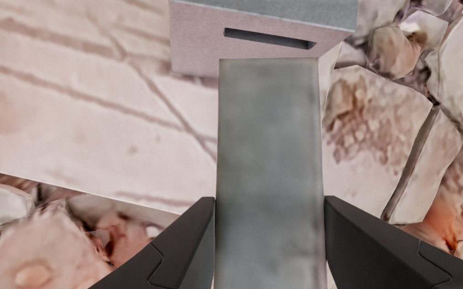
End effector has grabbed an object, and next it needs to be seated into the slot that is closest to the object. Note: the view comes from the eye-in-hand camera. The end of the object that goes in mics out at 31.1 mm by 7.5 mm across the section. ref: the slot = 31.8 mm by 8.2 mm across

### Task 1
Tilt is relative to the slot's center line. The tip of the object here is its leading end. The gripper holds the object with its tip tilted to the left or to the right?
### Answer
The tip is tilted to the left.
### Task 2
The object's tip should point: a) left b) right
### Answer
b
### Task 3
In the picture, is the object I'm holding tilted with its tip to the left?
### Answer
Yes
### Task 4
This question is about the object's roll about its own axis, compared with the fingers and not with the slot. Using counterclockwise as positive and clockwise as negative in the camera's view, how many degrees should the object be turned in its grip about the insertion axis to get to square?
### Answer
-5°
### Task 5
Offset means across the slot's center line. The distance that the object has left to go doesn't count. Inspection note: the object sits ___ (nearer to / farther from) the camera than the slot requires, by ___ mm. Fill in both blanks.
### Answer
Nearer to, 6.9 mm
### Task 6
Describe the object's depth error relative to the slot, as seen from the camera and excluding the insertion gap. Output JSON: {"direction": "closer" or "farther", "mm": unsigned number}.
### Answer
{"direction": "closer", "mm": 6.9}
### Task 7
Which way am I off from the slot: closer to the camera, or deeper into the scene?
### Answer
Closer to the camera.
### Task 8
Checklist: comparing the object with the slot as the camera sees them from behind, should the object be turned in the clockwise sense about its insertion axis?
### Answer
Yes
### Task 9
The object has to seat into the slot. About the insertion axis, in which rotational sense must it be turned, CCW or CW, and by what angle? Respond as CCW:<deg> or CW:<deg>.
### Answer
CW:13
